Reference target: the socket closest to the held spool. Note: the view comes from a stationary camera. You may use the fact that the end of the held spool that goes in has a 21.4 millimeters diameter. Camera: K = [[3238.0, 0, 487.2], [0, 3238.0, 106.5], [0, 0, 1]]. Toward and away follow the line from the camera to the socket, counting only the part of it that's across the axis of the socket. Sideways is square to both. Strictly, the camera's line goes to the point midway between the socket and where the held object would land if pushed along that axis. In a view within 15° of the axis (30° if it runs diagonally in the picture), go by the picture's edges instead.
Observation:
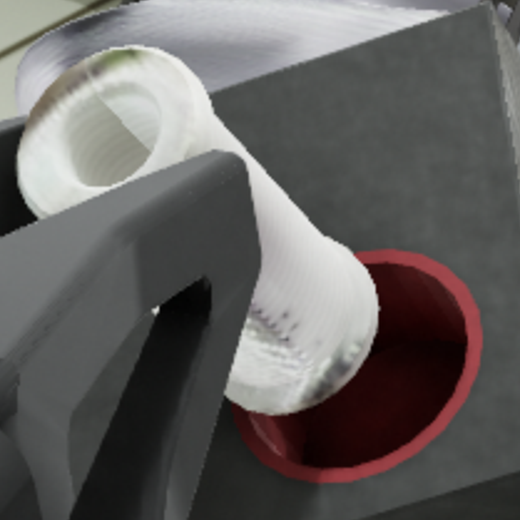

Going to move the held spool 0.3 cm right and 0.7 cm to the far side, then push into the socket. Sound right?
Not yet. That move goes the wrong way. Tilt the held spool's rear end 5° right and 6° to the far side, pivoting on its leading end. Move the held spool 0.3 cm right and 0.7 cm to the near side. Then slide it straight in.
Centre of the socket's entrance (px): [355, 363]
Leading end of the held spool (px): [294, 329]
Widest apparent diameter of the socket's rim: 241 px
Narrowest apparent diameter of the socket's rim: 186 px
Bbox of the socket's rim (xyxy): [244, 262, 468, 469]
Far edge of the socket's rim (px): [301, 290]
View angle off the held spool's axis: 34°
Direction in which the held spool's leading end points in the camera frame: [0.35, 0.45, 0.82]
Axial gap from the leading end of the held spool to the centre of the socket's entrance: 0.3 cm
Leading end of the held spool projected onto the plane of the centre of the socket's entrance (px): [305, 344]
